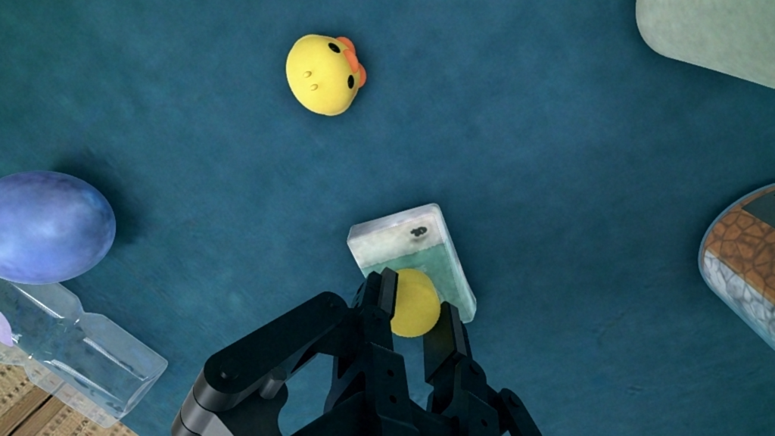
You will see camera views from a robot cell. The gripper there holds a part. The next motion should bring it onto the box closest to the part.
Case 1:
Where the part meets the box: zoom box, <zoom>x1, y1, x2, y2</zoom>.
<zoom>260, 120, 500, 360</zoom>
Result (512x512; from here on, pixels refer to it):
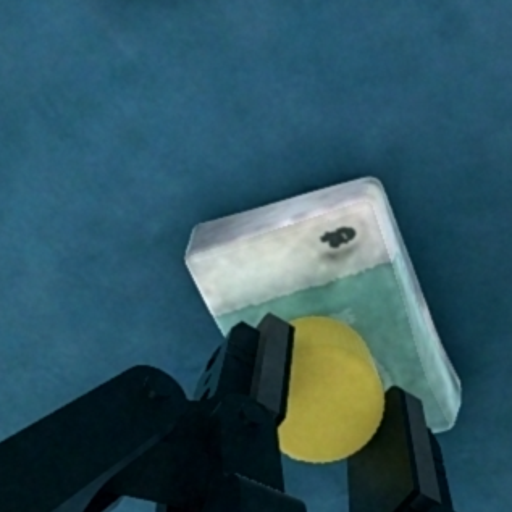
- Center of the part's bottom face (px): (313, 371)
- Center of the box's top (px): (325, 346)
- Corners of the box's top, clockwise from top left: (181, 257), (369, 200), (459, 430), (288, 467)
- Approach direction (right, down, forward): [0.13, -0.45, 0.88]
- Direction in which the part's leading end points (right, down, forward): [-0.04, -0.21, 0.98]
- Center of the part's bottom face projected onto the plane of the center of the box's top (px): (315, 356)

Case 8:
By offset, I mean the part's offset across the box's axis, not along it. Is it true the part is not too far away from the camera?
No

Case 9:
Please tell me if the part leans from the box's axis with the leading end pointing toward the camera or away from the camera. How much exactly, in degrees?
Away, 15°

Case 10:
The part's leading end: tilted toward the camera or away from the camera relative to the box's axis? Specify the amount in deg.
Away, 15°

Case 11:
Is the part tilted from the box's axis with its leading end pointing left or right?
Left
